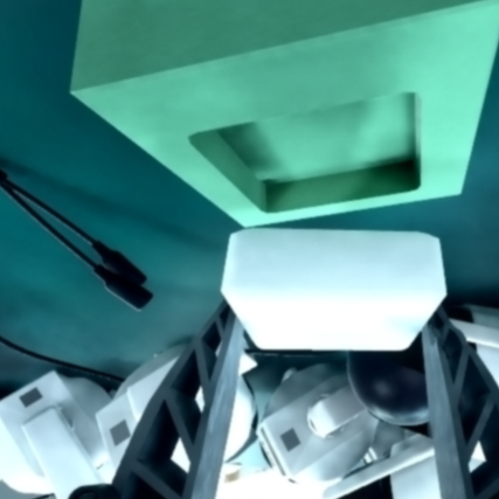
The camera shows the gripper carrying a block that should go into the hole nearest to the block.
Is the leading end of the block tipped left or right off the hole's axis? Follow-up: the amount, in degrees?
Right, 5°
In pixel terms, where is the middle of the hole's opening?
(323, 167)
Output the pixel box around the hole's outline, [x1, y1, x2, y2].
[181, 88, 421, 214]
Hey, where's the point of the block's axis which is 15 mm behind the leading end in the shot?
(334, 311)
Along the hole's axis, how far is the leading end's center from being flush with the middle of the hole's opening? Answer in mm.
28.6 mm
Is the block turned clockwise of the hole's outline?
Yes.
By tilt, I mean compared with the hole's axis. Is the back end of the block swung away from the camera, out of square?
No
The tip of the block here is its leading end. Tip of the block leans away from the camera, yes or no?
Yes
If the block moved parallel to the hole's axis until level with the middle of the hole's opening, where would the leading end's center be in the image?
(328, 189)
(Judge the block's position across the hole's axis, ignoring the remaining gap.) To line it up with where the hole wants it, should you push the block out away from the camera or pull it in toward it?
Pull in
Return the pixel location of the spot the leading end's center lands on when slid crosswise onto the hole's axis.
(330, 255)
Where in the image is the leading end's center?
(334, 268)
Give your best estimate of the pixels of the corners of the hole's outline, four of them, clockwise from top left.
(181, 135), (421, 88), (420, 189), (264, 214)
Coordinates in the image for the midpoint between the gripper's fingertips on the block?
(335, 280)
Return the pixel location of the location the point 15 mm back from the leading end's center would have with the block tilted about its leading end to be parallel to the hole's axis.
(338, 313)
